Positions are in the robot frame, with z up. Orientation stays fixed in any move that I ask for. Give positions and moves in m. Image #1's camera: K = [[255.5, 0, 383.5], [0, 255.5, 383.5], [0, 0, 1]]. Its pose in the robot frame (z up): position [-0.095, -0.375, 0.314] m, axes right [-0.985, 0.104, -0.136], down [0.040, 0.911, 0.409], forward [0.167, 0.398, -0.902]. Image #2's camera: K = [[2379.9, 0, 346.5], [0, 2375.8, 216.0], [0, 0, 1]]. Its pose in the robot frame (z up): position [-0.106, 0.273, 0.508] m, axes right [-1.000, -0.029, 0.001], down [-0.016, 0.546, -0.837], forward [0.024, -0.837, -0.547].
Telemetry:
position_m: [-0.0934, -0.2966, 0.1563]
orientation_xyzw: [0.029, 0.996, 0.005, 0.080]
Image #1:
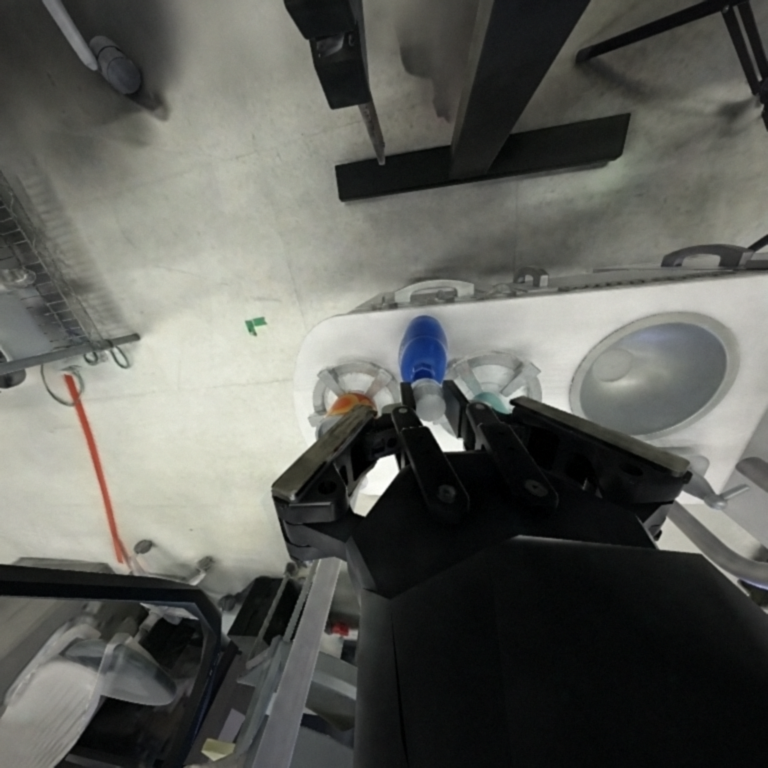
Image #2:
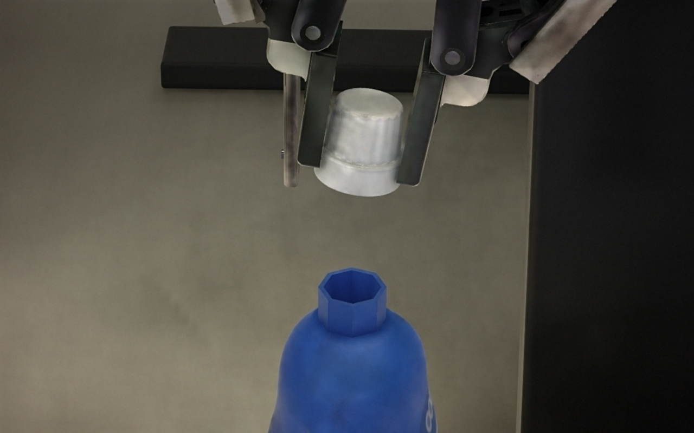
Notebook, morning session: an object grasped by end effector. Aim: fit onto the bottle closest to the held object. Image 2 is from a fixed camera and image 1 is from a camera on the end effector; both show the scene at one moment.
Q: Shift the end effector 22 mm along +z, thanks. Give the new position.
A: [-0.0934, -0.2966, 0.1783]

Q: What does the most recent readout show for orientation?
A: [0.029, 0.996, 0.005, 0.080]
